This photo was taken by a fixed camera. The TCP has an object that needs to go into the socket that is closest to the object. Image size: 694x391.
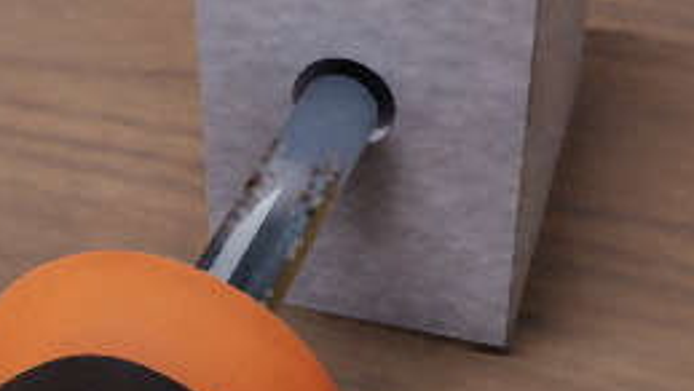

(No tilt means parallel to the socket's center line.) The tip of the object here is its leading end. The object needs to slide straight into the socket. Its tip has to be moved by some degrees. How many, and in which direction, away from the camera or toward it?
3 degrees, toward the camera.

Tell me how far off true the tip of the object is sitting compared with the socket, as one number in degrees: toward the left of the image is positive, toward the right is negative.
-2°

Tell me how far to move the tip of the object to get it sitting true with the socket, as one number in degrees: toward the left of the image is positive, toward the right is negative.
2°
